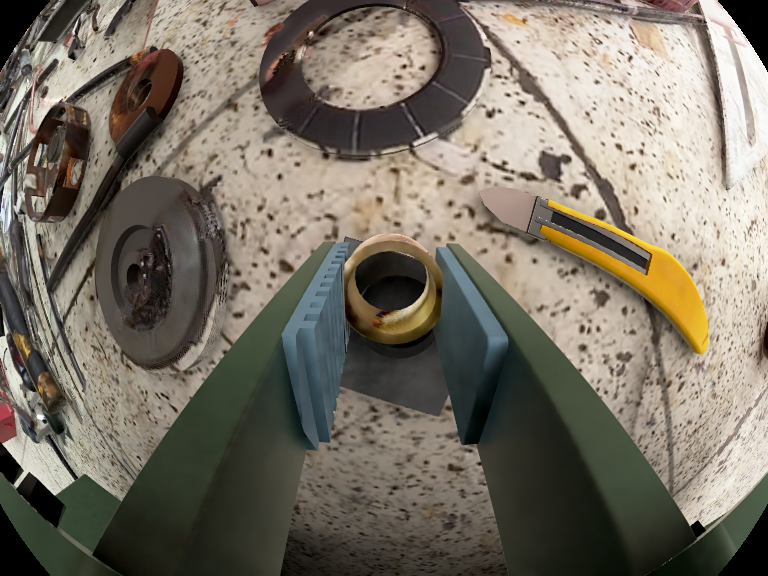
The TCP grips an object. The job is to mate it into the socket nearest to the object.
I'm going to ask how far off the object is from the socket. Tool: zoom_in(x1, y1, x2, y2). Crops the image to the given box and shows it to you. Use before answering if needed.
zoom_in(250, 120, 530, 400)
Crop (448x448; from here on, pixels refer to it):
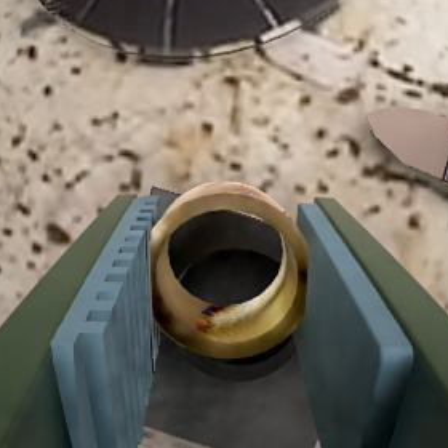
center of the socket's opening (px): [236, 317]
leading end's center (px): [225, 252]
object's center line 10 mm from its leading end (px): [226, 266]
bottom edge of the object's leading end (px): [225, 320]
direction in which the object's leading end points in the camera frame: [0.01, -0.26, 0.97]
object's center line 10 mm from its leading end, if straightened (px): [221, 257]
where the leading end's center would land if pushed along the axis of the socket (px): [227, 249]

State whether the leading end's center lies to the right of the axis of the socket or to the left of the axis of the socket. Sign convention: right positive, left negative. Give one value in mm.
-2

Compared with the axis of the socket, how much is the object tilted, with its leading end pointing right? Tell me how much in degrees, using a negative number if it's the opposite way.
-5

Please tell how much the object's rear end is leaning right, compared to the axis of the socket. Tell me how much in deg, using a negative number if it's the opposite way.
5

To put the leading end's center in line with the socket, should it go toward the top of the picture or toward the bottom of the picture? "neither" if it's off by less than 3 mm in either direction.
down

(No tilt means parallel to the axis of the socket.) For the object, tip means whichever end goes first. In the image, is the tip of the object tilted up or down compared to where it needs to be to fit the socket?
up

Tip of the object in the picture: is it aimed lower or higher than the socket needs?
higher
